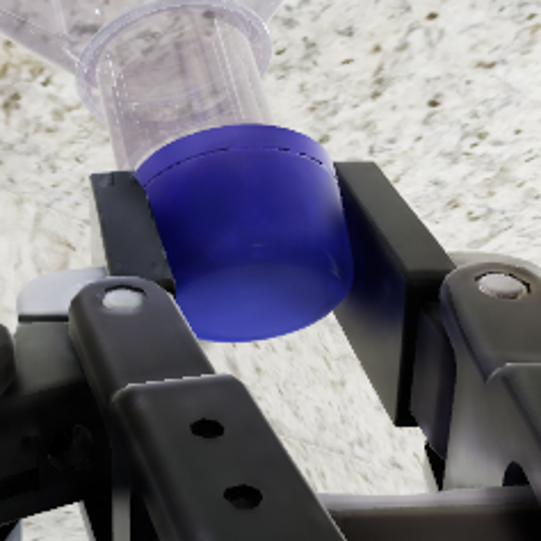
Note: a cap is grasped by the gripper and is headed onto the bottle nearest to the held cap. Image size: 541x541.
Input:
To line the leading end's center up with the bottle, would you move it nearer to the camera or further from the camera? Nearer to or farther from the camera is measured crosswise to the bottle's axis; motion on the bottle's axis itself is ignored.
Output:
Further
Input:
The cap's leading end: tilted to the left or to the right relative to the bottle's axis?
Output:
Right
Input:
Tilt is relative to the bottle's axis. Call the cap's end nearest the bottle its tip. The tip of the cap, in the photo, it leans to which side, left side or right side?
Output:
right
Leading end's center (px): (229, 184)
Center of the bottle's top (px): (202, 170)
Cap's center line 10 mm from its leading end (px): (239, 242)
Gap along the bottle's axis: 4.7 mm
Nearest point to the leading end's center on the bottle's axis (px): (209, 195)
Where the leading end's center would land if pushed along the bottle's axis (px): (221, 158)
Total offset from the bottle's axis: 3.6 mm
